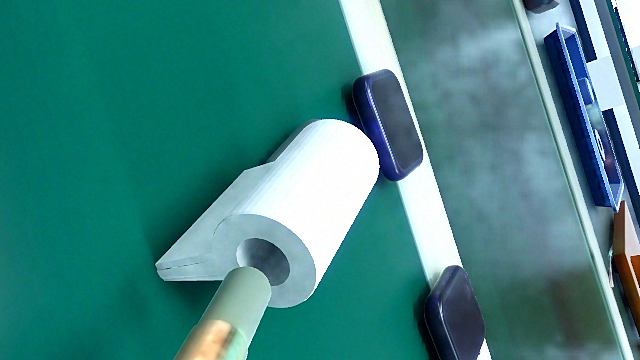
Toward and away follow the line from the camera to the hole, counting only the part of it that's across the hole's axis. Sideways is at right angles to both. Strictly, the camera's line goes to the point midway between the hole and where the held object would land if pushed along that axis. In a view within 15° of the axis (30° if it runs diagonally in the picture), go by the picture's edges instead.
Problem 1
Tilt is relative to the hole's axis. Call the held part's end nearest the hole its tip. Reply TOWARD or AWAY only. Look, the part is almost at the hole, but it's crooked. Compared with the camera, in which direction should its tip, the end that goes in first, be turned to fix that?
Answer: TOWARD
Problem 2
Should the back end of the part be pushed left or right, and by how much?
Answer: Left, 5.2°
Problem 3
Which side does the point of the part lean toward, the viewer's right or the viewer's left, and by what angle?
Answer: The viewer's left, 5.2°
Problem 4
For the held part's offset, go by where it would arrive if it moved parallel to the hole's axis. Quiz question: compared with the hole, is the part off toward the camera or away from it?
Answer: Toward it
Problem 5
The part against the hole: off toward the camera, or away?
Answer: toward the camera
